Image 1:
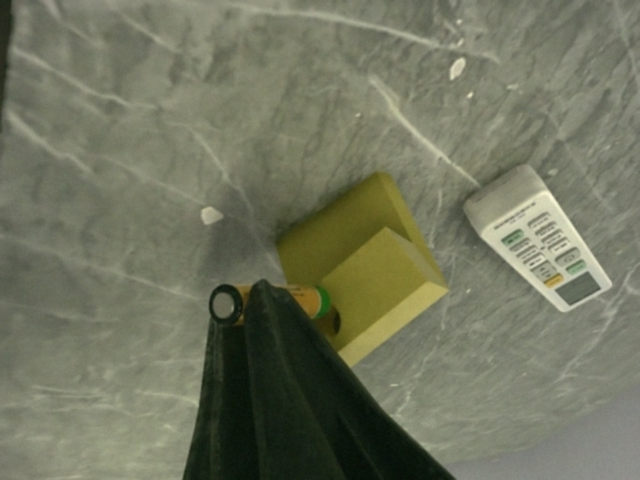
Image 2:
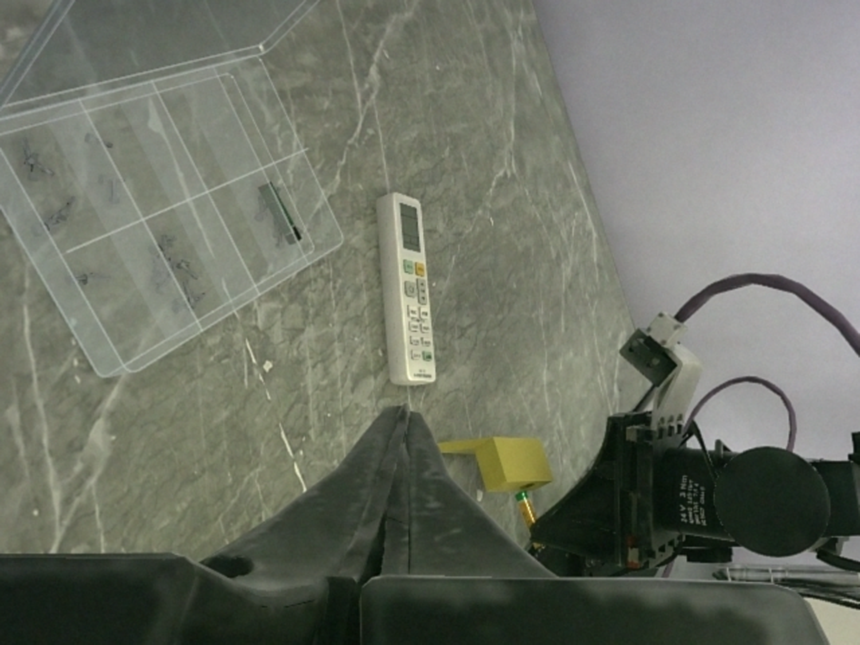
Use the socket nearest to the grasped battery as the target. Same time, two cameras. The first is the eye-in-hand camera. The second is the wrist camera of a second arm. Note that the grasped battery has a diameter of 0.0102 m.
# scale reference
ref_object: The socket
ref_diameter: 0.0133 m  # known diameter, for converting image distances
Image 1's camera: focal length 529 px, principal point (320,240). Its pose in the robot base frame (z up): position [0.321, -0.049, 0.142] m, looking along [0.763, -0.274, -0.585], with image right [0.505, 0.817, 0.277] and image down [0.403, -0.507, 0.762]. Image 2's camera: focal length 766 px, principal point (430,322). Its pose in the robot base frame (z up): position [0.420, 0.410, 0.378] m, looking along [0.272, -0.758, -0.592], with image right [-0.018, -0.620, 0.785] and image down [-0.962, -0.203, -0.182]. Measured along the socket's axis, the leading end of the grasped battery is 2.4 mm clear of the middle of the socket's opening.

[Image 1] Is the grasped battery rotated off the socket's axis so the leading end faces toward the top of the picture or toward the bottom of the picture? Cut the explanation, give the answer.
up
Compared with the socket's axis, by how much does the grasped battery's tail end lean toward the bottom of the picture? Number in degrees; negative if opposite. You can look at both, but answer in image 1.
5
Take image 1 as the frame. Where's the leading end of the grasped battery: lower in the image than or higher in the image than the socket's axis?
higher
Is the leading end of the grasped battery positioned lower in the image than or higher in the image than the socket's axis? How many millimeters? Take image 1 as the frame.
higher, 6.3 mm
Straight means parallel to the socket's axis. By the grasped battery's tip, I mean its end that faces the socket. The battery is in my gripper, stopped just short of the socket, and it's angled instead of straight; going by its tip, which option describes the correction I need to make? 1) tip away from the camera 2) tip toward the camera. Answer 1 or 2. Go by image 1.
1
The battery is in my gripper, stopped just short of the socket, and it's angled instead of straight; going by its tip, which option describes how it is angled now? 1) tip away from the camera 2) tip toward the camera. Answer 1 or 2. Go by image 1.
2
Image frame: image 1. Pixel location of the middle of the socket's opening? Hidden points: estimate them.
(320,321)
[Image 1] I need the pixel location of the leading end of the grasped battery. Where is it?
(318,301)
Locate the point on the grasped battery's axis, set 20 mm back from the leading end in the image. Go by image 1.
(281,302)
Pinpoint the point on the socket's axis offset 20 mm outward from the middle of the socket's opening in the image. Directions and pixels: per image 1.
(292,320)
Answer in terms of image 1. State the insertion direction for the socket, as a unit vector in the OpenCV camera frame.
[0.40, 0.16, 0.90]
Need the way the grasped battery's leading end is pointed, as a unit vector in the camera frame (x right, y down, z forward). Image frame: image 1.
[0.52, 0.08, 0.85]
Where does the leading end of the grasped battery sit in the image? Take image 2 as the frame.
(519,491)
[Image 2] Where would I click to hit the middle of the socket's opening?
(526,486)
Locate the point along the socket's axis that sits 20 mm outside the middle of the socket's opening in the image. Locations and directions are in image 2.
(534,511)
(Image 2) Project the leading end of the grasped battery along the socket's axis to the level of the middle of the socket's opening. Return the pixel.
(518,488)
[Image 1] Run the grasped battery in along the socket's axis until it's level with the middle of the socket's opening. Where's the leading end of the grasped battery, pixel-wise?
(321,301)
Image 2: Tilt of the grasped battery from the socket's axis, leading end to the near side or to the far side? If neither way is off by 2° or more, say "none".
near side
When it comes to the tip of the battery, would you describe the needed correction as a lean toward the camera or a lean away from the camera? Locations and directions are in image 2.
Away
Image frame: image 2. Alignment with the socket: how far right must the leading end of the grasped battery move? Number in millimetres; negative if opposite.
6.3
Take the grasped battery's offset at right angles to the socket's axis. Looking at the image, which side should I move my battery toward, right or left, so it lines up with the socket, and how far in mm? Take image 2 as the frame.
Right, 6.3 mm
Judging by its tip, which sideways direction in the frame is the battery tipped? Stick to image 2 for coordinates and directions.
Left
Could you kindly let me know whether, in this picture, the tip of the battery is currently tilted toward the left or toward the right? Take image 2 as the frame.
The tip is tilted toward the left.
